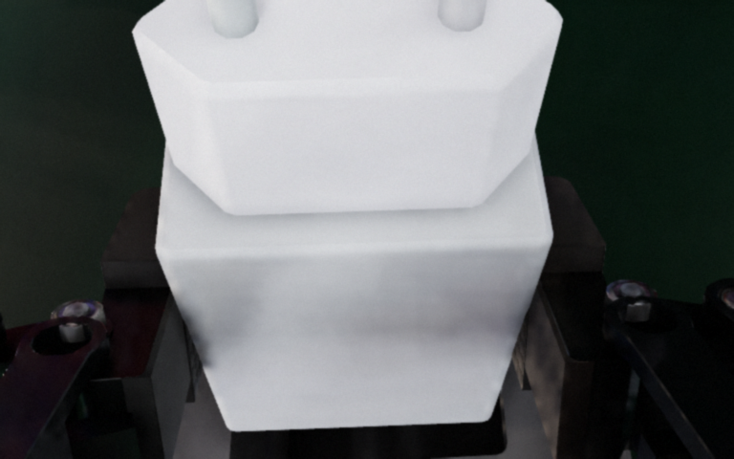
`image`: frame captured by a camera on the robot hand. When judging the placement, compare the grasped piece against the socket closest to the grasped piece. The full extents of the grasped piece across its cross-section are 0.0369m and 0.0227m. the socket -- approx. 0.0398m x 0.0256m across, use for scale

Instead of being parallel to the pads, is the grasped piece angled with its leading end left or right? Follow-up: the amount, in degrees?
right, 0.1 deg
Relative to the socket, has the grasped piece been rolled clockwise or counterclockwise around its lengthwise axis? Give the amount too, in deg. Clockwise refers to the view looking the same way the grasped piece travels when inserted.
counterclockwise, 1.7 deg
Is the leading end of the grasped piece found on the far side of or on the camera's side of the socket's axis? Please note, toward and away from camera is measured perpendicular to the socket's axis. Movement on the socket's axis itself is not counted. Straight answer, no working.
far side
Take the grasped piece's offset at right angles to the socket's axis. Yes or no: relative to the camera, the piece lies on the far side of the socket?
Yes
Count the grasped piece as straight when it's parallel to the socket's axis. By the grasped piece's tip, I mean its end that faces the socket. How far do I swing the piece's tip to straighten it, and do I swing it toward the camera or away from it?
3.5°, toward the camera
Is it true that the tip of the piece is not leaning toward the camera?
Yes
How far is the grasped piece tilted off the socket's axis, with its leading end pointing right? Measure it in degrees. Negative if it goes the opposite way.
-7.8
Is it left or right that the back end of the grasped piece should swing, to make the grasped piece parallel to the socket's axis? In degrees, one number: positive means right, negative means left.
-7.8
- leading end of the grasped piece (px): (356, 353)
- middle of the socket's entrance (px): (365, 377)
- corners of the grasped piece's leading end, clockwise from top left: (232, 288), (475, 279), (492, 423), (225, 434)
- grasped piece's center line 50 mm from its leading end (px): (351, 142)
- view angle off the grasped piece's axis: 23.7 deg
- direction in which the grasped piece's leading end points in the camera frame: [0.00, 0.53, 0.85]
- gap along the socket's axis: 4.7 mm
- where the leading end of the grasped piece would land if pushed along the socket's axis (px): (361, 366)
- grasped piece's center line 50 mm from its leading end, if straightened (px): (275, 142)
